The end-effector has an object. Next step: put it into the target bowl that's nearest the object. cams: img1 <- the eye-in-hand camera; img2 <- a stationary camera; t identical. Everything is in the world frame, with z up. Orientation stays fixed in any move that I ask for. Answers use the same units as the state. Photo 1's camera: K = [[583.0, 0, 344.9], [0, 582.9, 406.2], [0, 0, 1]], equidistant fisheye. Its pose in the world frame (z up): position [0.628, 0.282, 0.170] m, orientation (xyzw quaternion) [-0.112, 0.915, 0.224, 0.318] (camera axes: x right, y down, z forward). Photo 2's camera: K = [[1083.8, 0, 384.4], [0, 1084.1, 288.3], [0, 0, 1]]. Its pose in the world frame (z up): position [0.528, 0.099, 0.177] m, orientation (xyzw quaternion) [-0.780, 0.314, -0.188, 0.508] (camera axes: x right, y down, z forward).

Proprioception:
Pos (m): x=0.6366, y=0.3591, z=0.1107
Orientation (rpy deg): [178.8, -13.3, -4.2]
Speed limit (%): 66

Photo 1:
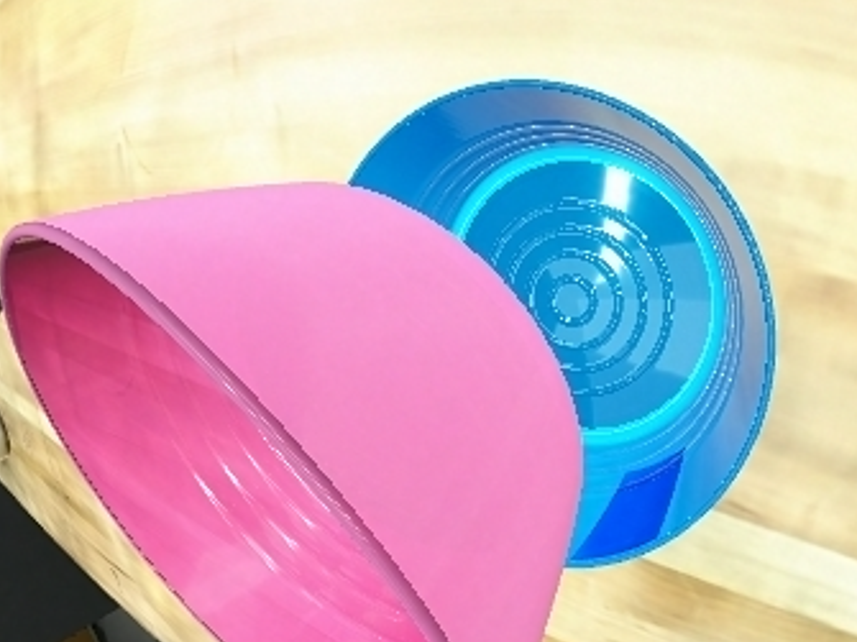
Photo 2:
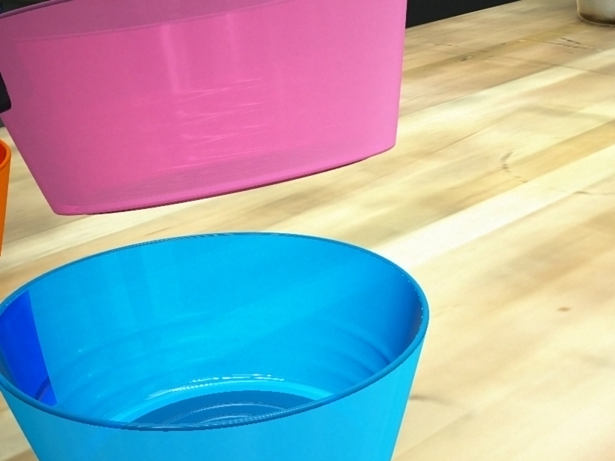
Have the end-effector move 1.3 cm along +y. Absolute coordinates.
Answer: x=0.6366, y=0.3721, z=0.1107
